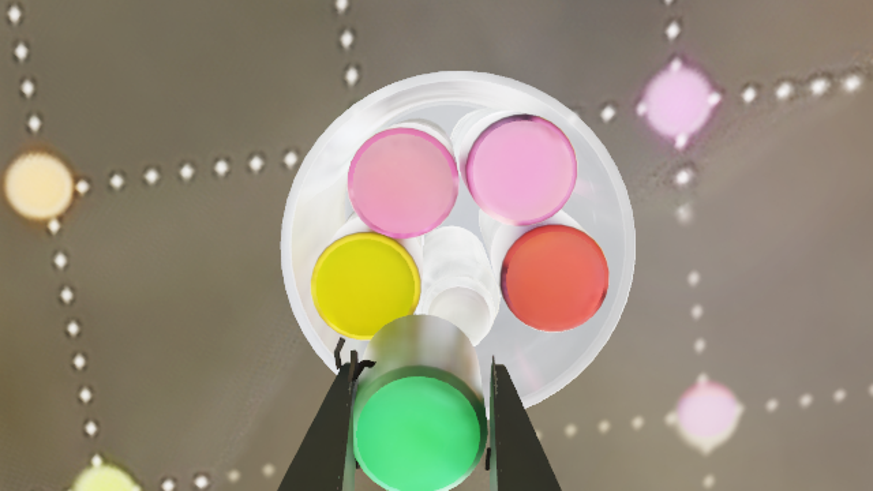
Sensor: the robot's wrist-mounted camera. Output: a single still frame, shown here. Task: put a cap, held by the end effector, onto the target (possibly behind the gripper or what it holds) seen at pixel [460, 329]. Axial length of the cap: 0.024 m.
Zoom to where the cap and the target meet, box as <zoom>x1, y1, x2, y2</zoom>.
<zoom>300, 280, 490, 470</zoom>
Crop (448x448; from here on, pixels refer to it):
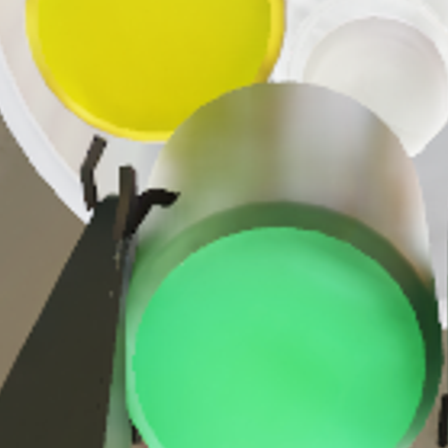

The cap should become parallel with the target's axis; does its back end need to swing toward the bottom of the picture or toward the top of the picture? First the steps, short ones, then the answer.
Leading end at [283, 214]
20 mm back along its center line: [279, 340]
If it were straight, that would be at [280, 319]
The difference has a component of 21.4 px toward the bottom of the picture
At about 18.95 px/mm, that's 21.4 / 18.95 = 1.1 mm
Its back end leans asin(1.1 / 20) = 3° that way, so its leading end points toward the top of the picture
=> Up

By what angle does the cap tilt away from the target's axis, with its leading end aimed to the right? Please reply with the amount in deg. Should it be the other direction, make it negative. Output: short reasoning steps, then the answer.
Leading end at [283, 214]
20 mm back along its center line: [279, 340]
If it were straight, that would be at [280, 319]
The difference has a component of 1.0 px to the left
At about 19.79 px/mm, that's 1.0 / 19.79 = 0.1 mm
Its back end leans asin(0.1 / 20) = 0° that way
=> 0

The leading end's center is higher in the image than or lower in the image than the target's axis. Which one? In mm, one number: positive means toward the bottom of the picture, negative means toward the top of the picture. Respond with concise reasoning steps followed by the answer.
Leading end at [283, 214], target at [379, 116]
Gap along the axis ≈ 18.9 mm
Pushed straight on, it lands at [285, 139]
Its miss has a component of 22.4 px toward the bottom of the picture
Scale that way ≈ 14.62 px/mm
Offset = 22.4 / 14.62 = 1.5 mm
=> 1.5

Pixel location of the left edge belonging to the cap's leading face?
[143, 214]

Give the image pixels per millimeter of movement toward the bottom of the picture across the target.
14.6
